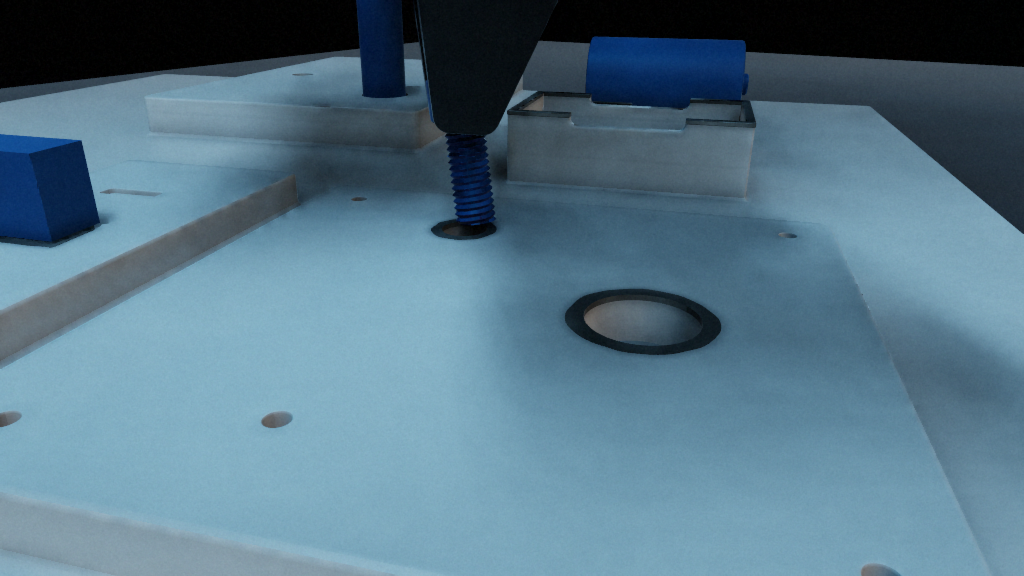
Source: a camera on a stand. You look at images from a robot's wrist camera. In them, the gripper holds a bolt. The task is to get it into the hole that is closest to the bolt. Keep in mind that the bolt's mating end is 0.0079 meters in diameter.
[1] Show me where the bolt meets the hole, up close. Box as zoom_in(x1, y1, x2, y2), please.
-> zoom_in(380, 90, 550, 260)
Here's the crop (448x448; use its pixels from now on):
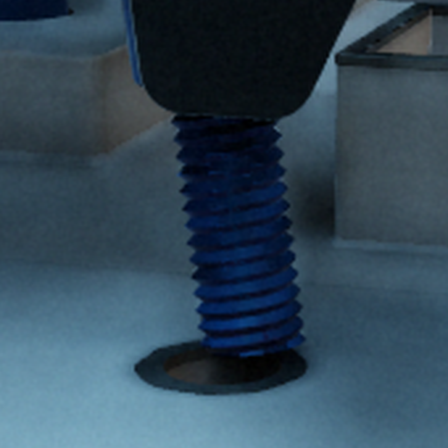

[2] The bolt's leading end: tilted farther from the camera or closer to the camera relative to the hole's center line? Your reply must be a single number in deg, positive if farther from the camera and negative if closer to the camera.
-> -6.0

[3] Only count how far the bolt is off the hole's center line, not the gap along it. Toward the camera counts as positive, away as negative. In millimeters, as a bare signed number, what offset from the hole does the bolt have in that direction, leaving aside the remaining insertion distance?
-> -2

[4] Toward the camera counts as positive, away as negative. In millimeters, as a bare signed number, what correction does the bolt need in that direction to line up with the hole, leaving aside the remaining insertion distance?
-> 2

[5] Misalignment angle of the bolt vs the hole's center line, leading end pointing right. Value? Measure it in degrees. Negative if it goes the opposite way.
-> 6.3

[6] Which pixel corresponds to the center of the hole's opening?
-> (222, 365)

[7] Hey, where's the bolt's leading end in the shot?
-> (253, 345)

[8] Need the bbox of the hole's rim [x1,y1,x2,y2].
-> [162, 347, 281, 384]

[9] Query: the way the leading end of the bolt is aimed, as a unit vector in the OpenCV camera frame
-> [0.11, 0.95, 0.30]

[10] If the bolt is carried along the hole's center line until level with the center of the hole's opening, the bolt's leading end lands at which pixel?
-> (253, 355)

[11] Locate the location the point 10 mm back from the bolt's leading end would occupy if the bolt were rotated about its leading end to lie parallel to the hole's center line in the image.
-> (252, 214)

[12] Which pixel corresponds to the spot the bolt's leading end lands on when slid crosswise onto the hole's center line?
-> (222, 354)
